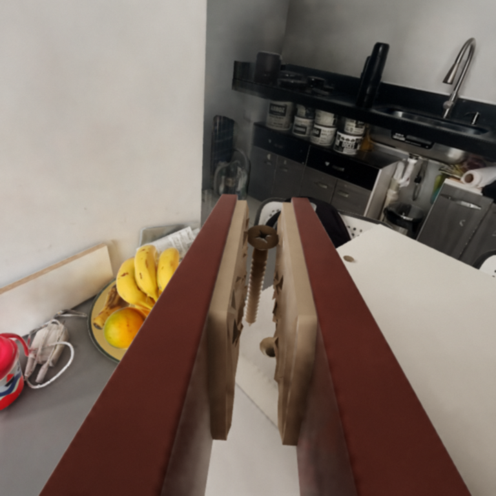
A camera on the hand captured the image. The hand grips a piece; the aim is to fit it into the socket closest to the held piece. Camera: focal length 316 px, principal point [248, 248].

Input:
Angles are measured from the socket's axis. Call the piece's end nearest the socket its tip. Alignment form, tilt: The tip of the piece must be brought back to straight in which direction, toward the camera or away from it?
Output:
The tip must be brought back 11° toward the camera.
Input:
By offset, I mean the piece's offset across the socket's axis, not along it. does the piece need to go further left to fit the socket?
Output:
no
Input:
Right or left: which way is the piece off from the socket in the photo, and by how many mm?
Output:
Left, 7.8 mm
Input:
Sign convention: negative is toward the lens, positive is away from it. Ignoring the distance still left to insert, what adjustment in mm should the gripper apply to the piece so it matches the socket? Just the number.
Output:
-2.4
